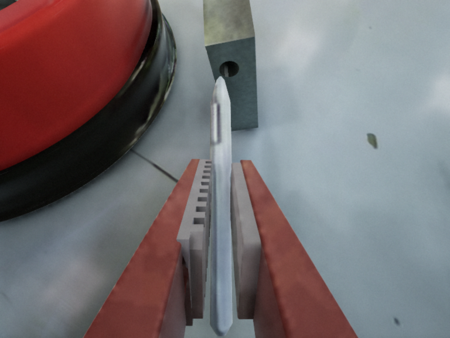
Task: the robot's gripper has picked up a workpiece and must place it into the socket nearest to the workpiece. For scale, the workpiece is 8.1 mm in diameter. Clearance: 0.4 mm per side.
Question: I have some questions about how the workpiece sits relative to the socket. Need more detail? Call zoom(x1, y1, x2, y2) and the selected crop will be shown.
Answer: zoom(170, 40, 280, 150)
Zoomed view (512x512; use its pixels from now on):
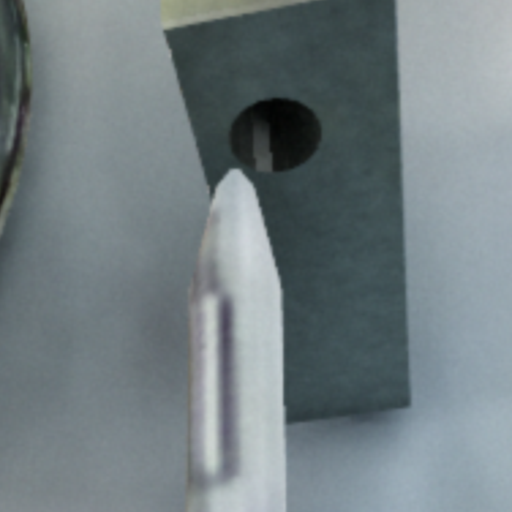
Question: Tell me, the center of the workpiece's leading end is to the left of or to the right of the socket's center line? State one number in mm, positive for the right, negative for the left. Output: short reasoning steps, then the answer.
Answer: Leading end at [235, 172], socket at [275, 136]
Gap along the axis ≈ 4.1 mm
Pushed straight in, it lands at [232, 139]
Its miss has a component of 42.3 px to the left
Scale that way ≈ 10.4 px/mm
Offset = 42.3 / 10.4 = 4.1 mm
=> -4.1
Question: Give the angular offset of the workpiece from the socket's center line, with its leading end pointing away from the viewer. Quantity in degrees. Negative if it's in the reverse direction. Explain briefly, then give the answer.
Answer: If it were straight, the workpiece would be seen about 45° from end-on
It's seen about 46° from end-on
Its rear end leans 46 - 45 = 1° away from the viewer, so its leading end points toward the viewer
=> -1
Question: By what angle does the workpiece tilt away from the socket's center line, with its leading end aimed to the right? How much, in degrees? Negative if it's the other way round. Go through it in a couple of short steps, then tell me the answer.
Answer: Leading end at [235, 172]
30 mm back along its center line: [235, 450]
If it were straight, that would be at [254, 448]
The difference has a component of 19.3 px to the left
At about 11.94 px/mm, that's 19.3 / 11.94 = 1.6 mm
Its rear end leans asin(1.6 / 30) = 3° that way, so its leading end points to the right
=> 3
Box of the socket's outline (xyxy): [229, 98, 321, 172]
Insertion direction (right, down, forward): [-0.06, -0.93, 0.37]
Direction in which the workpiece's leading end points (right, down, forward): [-0.01, -0.93, 0.37]
